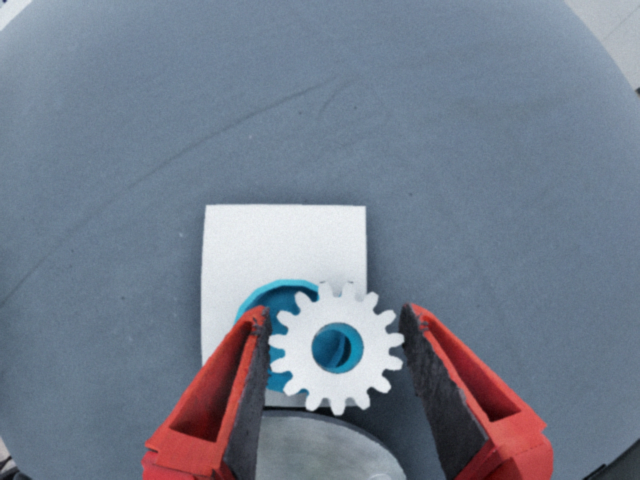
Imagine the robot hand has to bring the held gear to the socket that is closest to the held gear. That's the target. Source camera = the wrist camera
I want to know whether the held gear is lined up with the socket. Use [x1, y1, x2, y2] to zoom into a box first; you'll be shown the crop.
[240, 190, 510, 460]
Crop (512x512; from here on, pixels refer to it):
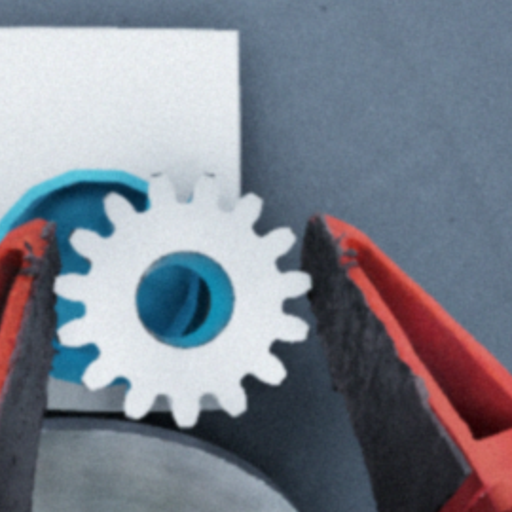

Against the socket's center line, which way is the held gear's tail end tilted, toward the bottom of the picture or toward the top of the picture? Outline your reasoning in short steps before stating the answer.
Leading end at (173, 301)
20 mm back along its center line: (182, 300)
If it were straight, that would be at (183, 327)
The difference has a component of 26.7 px toward the top of the picture
At about 5.67 px/mm, that's 26.7 / 5.67 = 4.7 mm
Its tail end leans asin(4.7 / 20) = 14° that way, so its leading end points toward the bottom of the picture
Answer: Up

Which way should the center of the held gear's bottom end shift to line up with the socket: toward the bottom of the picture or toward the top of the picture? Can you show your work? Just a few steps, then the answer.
Leading end at (173, 301), socket at (96, 281)
Gap along the axis ≈ 9.5 mm
Pushed straight in, it lands at (170, 291)
Its miss has a component of 10.0 px toward the bottom of the picture
Scale that way ≈ 4.39 px/mm
Offset = 10.0 / 4.39 = 2.3 mm
Answer: Up

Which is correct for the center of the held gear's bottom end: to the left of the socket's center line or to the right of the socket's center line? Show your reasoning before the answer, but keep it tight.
Leading end at (173, 301), socket at (96, 281)
Gap along the axis ≈ 9.5 mm
Pushed straight in, it lands at (170, 291)
Its miss has a component of 73.6 px to the right
Scale that way ≈ 4.58 px/mm
Offset = 73.6 / 4.58 = 16.1 mm
Answer: Right

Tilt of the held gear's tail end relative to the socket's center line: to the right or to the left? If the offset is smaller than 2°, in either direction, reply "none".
none

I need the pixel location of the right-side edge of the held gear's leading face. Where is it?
(275, 297)

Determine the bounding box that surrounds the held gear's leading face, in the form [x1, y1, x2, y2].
[69, 201, 274, 402]

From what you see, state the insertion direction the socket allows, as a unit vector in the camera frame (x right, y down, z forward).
[-0.04, 0.15, 0.99]

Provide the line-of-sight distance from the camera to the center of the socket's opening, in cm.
12.1 cm

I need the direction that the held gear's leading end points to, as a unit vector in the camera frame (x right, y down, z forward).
[-0.03, 0.38, 0.92]

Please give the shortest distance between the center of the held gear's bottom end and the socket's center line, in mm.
16.2
